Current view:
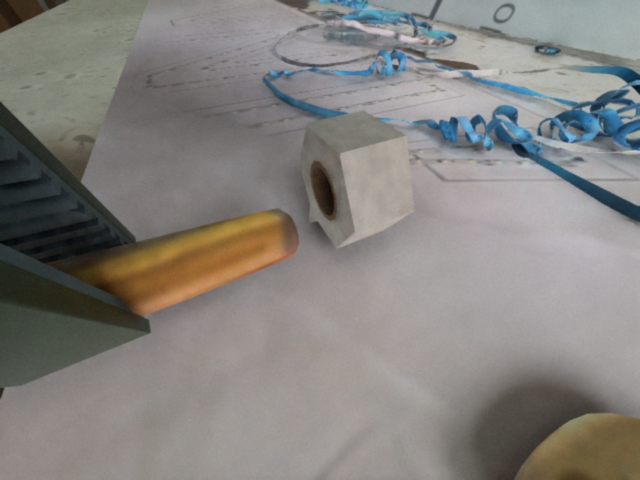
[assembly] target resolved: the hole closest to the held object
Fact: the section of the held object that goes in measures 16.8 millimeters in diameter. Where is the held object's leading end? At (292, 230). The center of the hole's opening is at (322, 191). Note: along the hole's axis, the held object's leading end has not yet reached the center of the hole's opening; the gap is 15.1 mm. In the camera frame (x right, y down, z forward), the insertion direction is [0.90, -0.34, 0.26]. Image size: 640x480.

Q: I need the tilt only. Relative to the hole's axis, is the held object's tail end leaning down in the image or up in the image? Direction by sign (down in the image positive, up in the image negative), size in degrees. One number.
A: -4
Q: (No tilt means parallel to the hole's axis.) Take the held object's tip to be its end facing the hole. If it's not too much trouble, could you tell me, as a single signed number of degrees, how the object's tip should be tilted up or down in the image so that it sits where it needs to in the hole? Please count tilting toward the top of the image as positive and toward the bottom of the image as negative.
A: +4°
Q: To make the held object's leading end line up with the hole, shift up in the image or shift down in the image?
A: up
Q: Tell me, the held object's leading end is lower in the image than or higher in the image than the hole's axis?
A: lower
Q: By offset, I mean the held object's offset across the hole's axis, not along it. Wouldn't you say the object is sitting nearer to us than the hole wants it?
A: Yes
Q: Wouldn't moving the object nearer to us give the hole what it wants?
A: No
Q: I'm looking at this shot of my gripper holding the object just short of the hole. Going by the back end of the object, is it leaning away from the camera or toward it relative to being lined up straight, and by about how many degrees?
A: Toward the camera, 6°
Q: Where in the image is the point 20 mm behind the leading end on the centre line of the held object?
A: (228, 249)
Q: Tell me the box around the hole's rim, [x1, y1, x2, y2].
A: [312, 166, 334, 215]
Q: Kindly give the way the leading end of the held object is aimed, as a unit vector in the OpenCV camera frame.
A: [0.89, -0.28, 0.37]
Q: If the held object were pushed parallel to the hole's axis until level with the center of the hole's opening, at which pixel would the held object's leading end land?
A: (334, 216)
